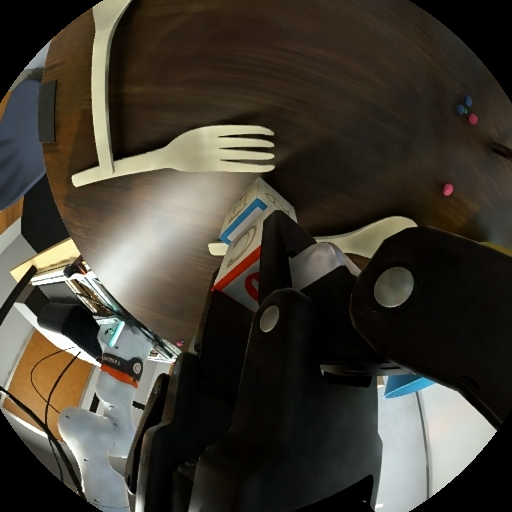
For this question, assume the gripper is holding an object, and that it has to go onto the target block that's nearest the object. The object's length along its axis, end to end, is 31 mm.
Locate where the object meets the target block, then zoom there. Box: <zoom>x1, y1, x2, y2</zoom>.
<zoom>180, 140, 370, 330</zoom>
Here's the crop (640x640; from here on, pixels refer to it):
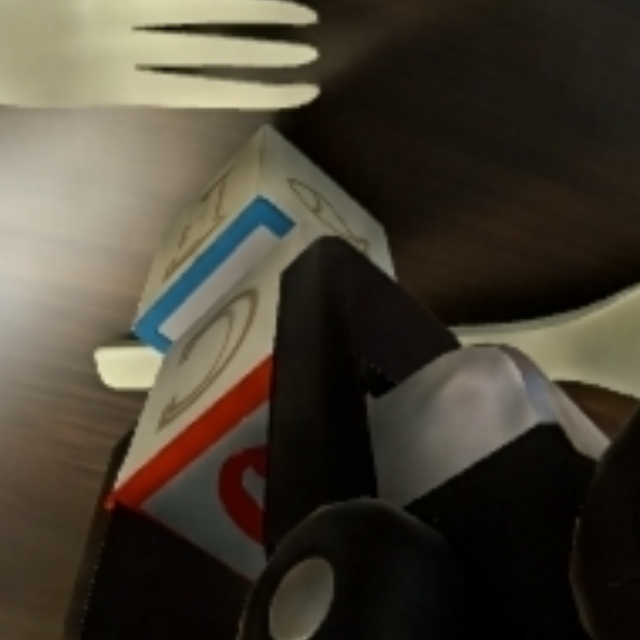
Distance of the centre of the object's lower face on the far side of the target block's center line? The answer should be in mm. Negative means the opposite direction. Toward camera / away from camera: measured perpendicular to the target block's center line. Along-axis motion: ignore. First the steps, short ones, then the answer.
Leading end at (310, 354), target block at (266, 329)
Gap along the axis ≈ 3.4 mm
Pushed straight on, it lands at (311, 340)
Its miss has a component of 7.8 px away from the camera
Scale that way ≈ 5.8 px/mm
Offset = 7.8 / 5.8 = 1.3 mm
Answer: 1.3
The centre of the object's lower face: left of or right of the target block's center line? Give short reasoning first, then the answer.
Leading end at (310, 354), target block at (266, 329)
Gap along the axis ≈ 3.4 mm
Pushed straight on, it lands at (311, 340)
Its miss has a component of 45.0 px right
Scale that way ≈ 7.15 px/mm
Offset = 45.0 / 7.15 = 6.3 mm
Answer: Right
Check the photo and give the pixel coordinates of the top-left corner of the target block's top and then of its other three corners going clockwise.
(259, 195), (413, 325), (272, 435), (125, 335)
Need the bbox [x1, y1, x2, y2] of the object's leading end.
[164, 214, 460, 466]
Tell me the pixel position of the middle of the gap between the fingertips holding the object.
(278, 390)
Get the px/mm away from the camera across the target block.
5.8
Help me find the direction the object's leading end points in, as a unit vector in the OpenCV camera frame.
[0.13, -0.59, 0.80]
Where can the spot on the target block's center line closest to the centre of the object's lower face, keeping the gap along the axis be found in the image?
(265, 344)
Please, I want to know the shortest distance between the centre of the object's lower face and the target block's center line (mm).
6.4 mm
